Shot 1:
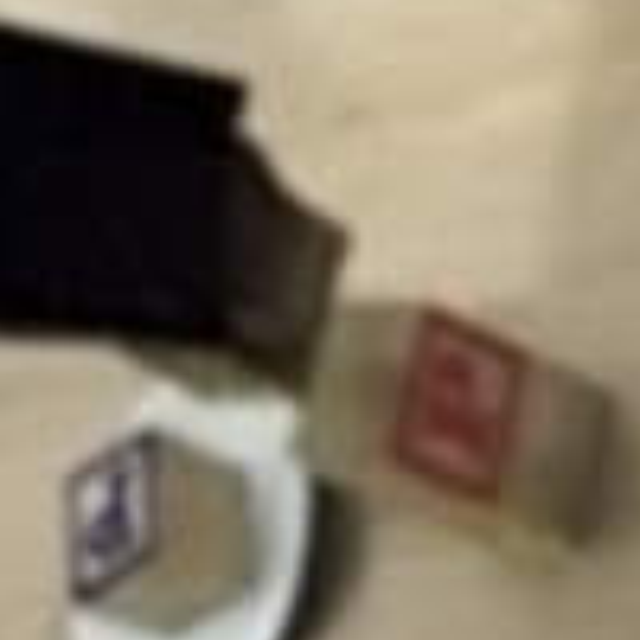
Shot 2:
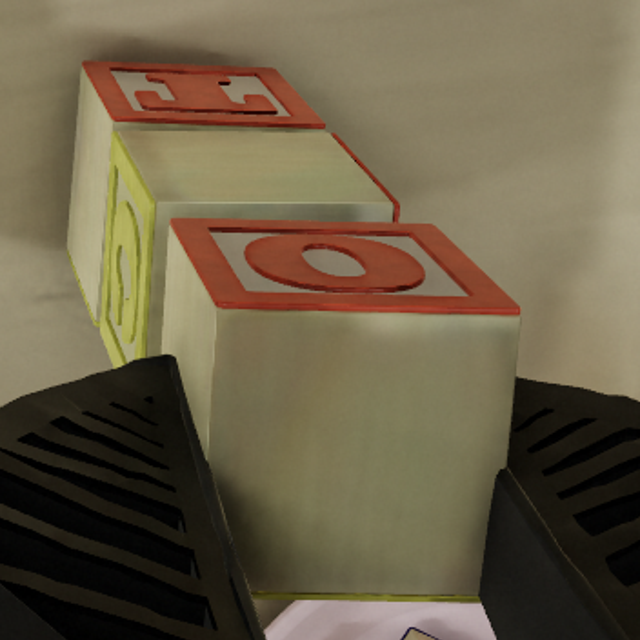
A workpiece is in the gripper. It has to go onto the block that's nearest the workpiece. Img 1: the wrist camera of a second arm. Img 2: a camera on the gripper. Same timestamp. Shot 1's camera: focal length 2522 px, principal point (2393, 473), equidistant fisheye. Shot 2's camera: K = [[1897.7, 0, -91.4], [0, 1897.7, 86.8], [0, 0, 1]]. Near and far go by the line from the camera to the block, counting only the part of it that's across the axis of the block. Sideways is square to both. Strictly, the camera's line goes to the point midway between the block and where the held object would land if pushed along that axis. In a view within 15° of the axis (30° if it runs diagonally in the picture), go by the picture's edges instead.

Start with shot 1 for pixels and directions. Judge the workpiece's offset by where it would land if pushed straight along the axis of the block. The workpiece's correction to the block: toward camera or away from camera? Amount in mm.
Toward camera, 3.2 mm.
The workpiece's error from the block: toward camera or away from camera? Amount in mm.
Away from camera, 3.2 mm.
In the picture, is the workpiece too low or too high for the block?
It's too high in the picture.
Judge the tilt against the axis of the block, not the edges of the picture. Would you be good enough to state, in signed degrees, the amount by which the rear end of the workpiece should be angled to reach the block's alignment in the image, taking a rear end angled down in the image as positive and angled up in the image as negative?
+3°
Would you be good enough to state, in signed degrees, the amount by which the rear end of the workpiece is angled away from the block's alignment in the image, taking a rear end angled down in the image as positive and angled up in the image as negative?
-3°
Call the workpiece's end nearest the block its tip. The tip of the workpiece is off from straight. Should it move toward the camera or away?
away
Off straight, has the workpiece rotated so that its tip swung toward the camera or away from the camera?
Toward the camera
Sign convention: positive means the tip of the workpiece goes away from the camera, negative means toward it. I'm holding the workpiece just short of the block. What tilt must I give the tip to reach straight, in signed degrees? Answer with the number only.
3
